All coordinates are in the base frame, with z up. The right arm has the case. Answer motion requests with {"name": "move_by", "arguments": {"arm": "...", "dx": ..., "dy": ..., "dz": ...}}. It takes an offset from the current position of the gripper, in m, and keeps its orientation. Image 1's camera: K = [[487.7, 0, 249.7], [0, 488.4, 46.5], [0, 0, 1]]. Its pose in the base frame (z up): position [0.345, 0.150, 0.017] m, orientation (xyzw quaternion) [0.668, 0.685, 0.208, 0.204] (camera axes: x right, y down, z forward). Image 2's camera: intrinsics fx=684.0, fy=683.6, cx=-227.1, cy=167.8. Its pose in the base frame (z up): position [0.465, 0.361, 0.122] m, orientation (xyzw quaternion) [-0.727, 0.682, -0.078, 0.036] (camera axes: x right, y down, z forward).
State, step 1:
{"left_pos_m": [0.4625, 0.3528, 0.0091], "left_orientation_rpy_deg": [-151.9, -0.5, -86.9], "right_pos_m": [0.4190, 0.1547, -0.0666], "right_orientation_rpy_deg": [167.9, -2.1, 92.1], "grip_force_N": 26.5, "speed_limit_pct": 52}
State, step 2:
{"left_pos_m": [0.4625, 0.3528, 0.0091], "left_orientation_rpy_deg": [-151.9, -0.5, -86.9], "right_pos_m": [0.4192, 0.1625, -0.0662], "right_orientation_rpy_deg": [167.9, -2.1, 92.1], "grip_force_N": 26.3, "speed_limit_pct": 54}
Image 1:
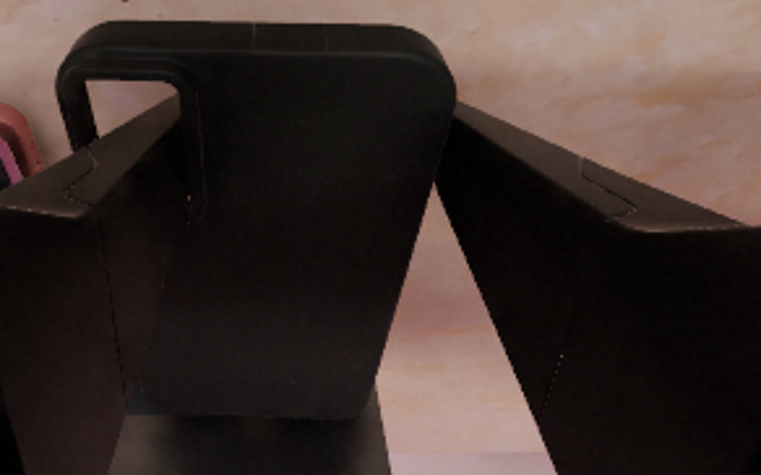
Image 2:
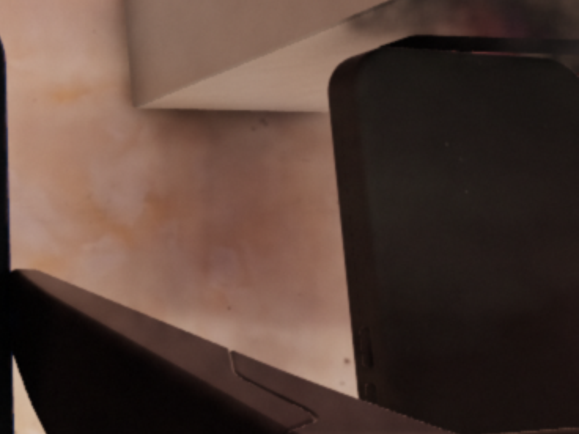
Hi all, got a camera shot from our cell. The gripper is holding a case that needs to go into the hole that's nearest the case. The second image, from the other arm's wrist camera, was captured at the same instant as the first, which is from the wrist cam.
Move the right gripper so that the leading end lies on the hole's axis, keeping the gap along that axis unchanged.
{"name": "move_by", "arguments": {"arm": "right", "dx": 0.0013, "dy": -0.0232, "dz": -0.0033}}
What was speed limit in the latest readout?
54%
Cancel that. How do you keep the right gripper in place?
{"name": "move_by", "arguments": {"arm": "right", "dx": 0.0000, "dy": 0.0000, "dz": 0.0000}}
